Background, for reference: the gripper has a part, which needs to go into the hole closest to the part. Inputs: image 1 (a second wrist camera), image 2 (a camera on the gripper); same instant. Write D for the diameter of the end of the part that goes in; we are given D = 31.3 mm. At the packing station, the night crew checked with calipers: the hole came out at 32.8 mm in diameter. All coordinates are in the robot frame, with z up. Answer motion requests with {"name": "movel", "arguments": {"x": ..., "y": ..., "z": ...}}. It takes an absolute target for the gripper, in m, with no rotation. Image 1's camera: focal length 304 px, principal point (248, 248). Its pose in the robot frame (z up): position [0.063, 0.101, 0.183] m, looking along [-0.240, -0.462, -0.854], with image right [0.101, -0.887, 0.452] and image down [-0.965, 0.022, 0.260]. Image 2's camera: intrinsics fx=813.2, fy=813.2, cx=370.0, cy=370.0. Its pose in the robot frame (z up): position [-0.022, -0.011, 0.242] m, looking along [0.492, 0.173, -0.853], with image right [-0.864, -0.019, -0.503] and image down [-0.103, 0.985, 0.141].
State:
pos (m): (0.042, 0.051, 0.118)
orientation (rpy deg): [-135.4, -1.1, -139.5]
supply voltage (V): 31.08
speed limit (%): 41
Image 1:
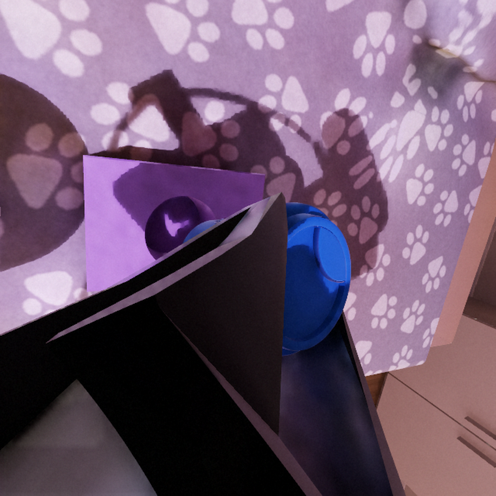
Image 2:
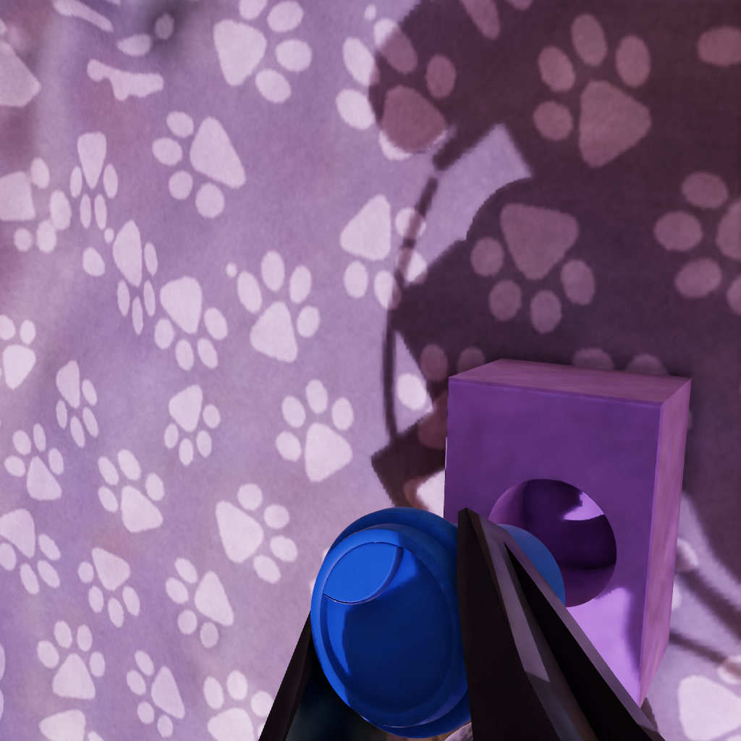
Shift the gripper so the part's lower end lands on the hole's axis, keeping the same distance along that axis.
{"name": "movel", "arguments": {"x": 0.044, "y": 0.052, "z": 0.118}}
